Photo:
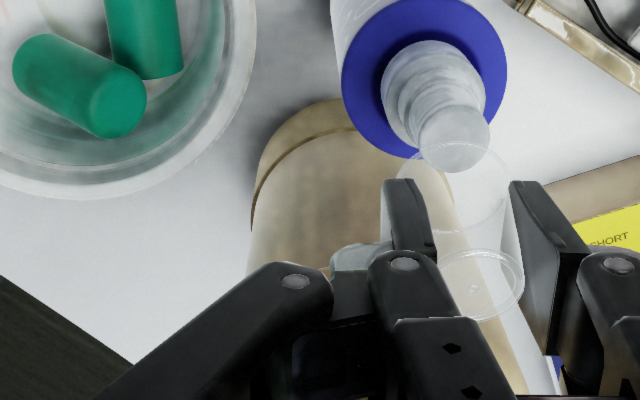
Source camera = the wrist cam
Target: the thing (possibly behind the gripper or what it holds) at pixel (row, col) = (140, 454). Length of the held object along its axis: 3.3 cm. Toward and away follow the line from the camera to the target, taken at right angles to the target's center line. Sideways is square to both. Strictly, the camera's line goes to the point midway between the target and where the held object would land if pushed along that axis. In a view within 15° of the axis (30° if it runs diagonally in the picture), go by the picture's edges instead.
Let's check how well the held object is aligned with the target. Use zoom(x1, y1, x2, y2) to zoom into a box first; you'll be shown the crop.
zoom(340, 40, 600, 300)
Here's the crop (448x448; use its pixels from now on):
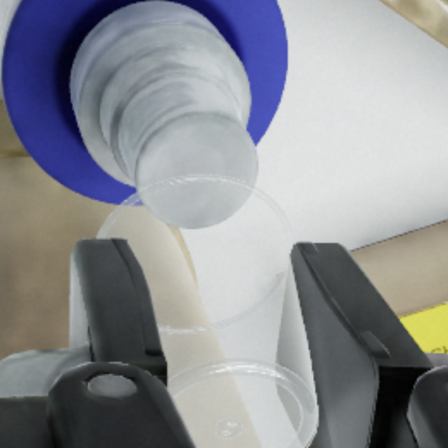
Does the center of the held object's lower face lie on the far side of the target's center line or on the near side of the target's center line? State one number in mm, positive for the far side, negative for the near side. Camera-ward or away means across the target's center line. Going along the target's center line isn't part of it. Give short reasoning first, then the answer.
Leading end at (191, 255), target at (197, 172)
Gap along the axis ≈ 7.9 mm
Pushed straight on, it lands at (182, 233)
Its miss has a component of 49.5 px to the far side
Scale that way ≈ 6.5 px/mm
Offset = 49.5 / 6.5 = 7.6 mm
Final answer: 7.6
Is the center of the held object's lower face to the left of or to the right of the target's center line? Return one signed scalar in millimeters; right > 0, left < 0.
-5.4
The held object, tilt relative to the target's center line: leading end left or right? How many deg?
right, 7°
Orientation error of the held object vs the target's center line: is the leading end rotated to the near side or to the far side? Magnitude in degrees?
near side, 13°
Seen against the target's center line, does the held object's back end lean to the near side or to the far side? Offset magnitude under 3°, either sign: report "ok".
far side
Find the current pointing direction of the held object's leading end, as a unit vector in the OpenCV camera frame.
[0.00, -0.63, 0.78]
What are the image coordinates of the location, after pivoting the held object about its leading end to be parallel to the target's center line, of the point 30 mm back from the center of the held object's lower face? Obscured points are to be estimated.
(235, 358)
